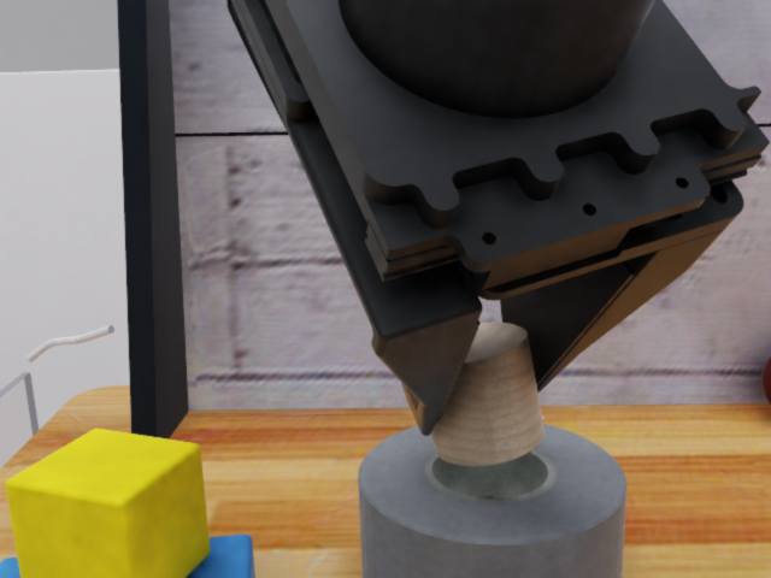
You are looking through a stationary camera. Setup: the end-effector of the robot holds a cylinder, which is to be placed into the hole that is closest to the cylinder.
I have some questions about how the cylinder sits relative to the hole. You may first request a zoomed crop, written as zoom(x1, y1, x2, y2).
zoom(410, 300, 630, 520)
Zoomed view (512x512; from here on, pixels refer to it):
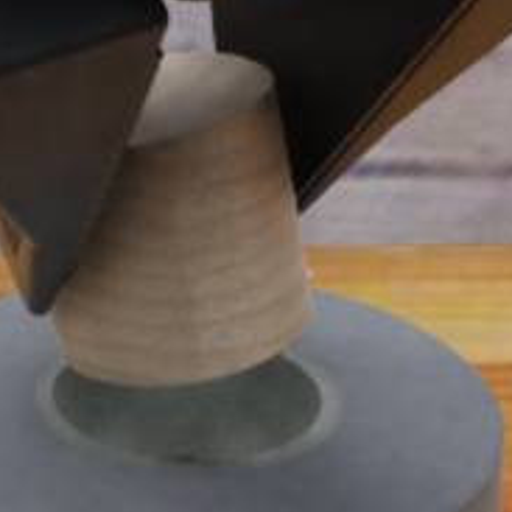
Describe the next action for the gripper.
Tilt the cylinder's top 10 degrees right, pivoting on its lower end. Then guide it straight in.
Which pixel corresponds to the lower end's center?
(184, 324)
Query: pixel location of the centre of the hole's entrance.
(185, 393)
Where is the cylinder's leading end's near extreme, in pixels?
(184, 386)
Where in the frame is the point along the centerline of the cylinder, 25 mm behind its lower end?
(146, 129)
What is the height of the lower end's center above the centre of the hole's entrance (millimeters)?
9.2 mm
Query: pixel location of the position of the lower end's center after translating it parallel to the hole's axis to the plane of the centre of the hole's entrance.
(184, 394)
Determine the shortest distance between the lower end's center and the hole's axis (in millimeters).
0.4 mm
